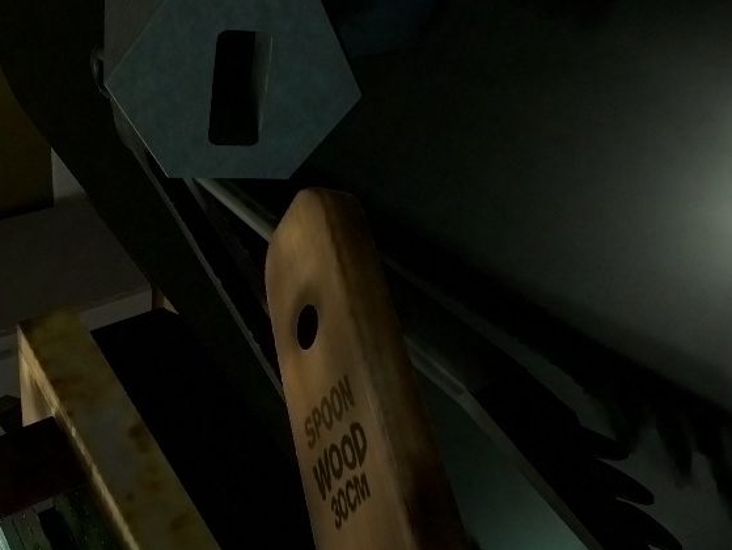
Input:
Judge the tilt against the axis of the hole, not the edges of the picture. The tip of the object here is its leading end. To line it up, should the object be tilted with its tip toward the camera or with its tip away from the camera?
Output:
Tilt it 7.3° with its tip away from the camera.
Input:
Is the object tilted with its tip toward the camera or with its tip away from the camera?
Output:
It's tilted 7.3° with its tip toward the camera.
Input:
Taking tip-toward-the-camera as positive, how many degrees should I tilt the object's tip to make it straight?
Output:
-7.3 degrees
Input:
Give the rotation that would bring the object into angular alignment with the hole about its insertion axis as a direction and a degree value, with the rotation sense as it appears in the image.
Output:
anticlockwise 15.2 deg
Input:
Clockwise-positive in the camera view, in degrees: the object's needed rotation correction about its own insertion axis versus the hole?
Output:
-15.2°
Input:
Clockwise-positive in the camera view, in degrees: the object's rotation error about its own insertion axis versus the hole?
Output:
15.2°
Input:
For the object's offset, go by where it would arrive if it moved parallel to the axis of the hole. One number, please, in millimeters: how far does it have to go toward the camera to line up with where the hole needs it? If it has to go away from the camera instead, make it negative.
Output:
+4 mm
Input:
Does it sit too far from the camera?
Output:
Yes.
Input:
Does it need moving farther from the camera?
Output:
No.
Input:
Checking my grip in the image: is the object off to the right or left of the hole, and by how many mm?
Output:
Right, 6 mm
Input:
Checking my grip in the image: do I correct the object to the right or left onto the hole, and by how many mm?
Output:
Left, 6 mm
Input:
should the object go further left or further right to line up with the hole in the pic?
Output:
further left
